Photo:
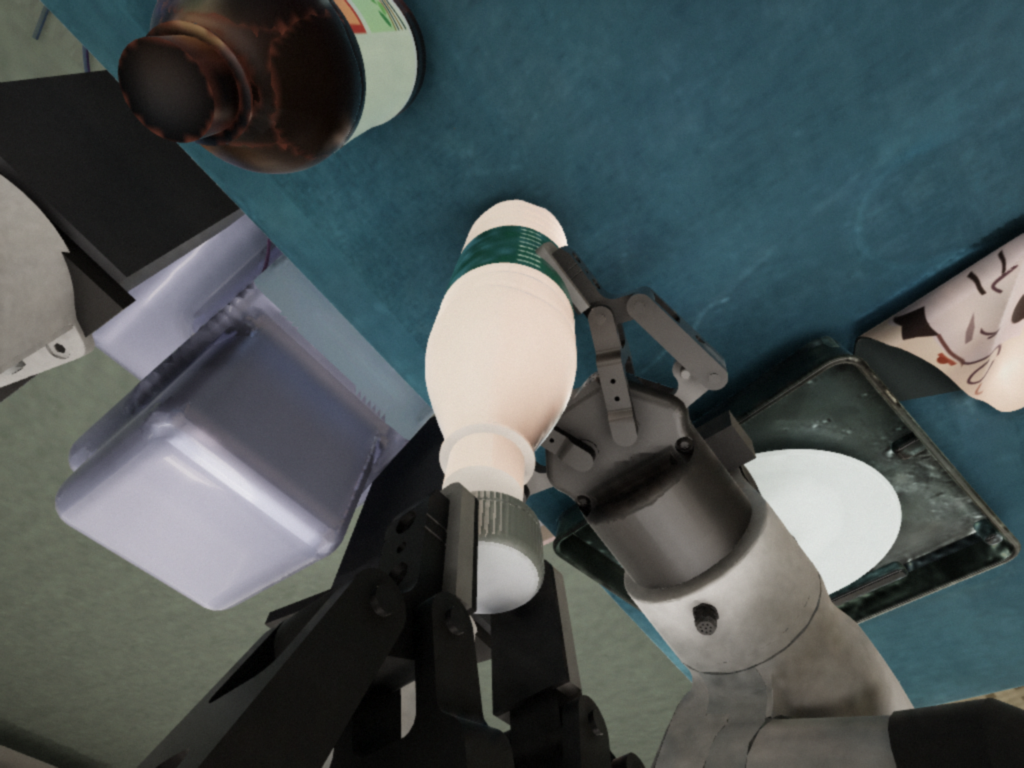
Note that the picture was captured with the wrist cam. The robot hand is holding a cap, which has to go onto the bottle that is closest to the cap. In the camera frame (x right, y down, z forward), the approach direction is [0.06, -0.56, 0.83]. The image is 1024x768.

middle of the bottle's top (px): (482, 496)
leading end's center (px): (485, 530)
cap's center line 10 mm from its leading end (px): (483, 558)
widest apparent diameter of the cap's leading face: 111 px
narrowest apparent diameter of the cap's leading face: 77 px
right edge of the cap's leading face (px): (540, 535)
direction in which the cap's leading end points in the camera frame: [0.01, -0.54, 0.84]
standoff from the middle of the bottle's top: 12 mm
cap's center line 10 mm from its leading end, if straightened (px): (481, 558)
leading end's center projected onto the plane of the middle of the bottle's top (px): (489, 501)

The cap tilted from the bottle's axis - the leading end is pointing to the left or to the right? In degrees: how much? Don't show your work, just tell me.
3° left

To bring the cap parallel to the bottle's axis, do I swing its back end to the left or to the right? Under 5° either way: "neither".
neither

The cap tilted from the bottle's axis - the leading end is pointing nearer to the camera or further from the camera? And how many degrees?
1° further

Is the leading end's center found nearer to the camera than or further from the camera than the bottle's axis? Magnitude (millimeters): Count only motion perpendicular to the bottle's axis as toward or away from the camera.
2 mm further

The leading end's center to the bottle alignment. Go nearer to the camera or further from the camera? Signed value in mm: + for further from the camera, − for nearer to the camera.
-2
